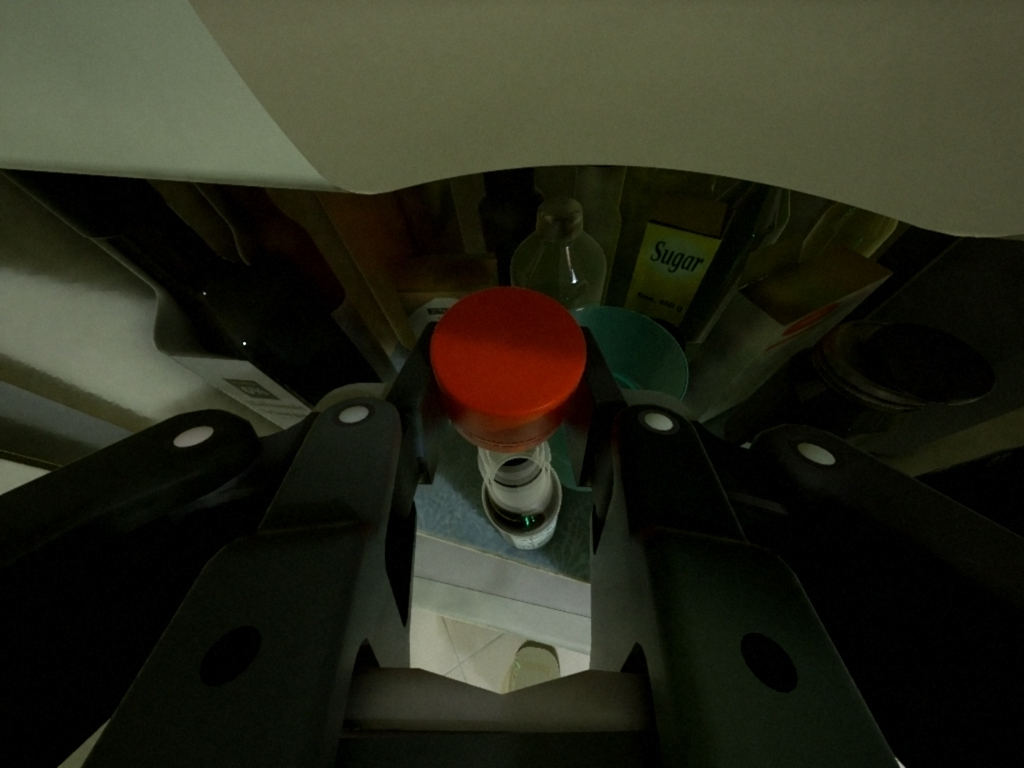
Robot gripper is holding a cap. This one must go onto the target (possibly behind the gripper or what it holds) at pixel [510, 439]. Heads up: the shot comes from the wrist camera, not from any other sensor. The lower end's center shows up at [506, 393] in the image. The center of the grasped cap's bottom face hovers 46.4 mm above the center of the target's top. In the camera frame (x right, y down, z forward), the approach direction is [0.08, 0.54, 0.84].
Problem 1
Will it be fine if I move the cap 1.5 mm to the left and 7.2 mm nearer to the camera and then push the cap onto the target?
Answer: No. That move goes the wrong way. Tilt the cap's upper end 5° to the left and 5° further from the camera, pivoting on its lower end. Shift the cap 1.5 mm to the left and 7.2 mm further from the camera. Then push it straight on.
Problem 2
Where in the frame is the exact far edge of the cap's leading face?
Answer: [497, 343]
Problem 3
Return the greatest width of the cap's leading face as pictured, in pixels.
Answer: 123 px
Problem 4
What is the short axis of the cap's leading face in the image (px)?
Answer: 110 px
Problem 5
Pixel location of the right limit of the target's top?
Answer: [543, 433]
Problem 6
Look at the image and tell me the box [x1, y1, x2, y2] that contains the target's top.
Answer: [477, 410, 544, 472]
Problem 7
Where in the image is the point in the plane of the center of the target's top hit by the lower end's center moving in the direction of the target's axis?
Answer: [518, 456]
